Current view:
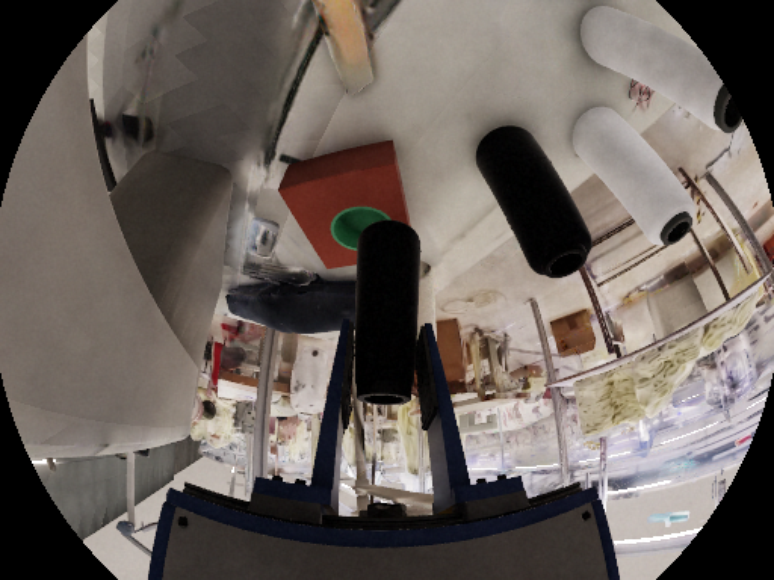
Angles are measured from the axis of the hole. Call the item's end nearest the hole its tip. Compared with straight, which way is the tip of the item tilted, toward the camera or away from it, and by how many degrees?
Away from the camera, 4°

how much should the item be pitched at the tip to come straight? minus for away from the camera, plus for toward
+4°

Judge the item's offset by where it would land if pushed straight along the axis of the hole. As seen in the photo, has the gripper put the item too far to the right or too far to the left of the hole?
It has put it too far to the right.

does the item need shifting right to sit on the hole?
no

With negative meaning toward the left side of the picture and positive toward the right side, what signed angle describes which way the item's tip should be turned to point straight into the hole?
-3°

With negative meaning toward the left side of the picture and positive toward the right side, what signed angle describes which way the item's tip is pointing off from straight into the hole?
+3°

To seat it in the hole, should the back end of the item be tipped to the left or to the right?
right

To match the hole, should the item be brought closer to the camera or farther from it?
Farther

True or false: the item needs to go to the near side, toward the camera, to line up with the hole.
False
